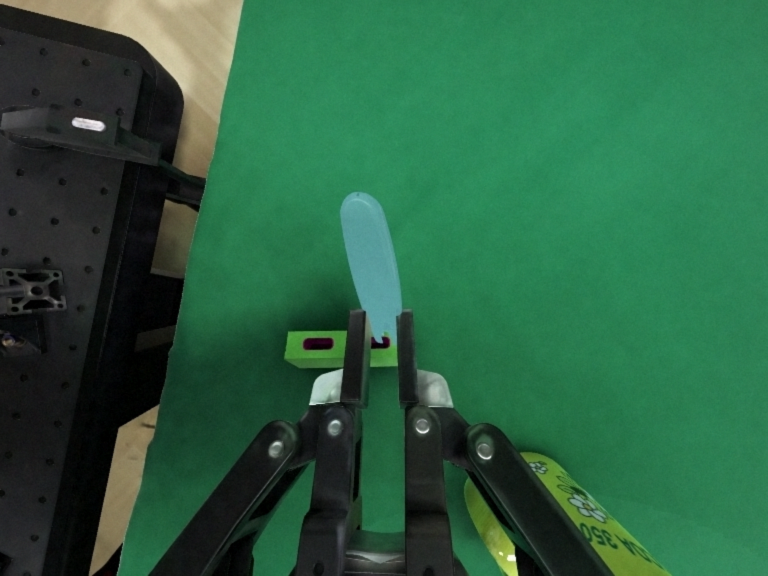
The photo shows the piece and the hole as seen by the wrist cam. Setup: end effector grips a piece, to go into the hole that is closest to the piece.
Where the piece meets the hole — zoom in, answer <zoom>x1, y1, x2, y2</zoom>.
<zoom>320, 270, 420, 370</zoom>
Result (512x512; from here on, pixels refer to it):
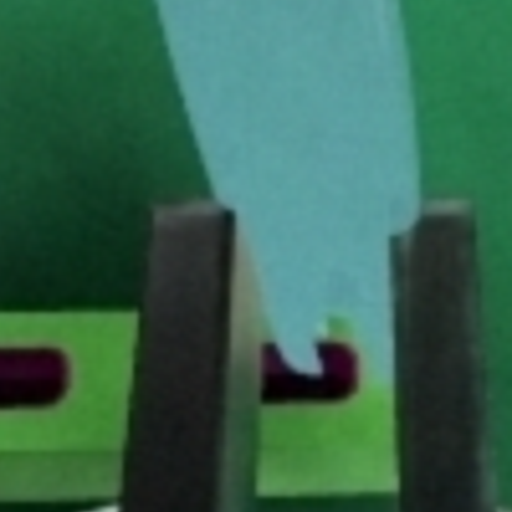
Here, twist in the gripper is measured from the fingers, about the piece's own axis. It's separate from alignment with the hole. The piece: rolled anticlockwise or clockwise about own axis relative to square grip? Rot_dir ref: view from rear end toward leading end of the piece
Clockwise
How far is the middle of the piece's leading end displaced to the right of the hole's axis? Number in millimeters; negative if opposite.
8
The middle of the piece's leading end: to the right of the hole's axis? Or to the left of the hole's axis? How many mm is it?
8 mm right
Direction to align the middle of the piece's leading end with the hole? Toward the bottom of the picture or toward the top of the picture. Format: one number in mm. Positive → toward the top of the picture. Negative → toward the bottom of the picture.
1
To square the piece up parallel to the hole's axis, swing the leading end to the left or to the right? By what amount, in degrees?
5 degrees left
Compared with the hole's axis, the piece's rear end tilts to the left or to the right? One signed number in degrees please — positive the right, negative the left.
-5
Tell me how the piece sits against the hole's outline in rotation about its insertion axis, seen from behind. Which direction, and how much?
Clockwise, 11 degrees
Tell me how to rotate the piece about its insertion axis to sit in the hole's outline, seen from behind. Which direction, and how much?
Counterclockwise, 11 degrees
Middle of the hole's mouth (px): (282, 372)
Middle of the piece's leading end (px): (350, 356)
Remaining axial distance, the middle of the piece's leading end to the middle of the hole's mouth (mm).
Can't tell exactly when looking along the axis: roughly 6 to 23 mm. A look from the side would help.
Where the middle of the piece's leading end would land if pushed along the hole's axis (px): (347, 378)
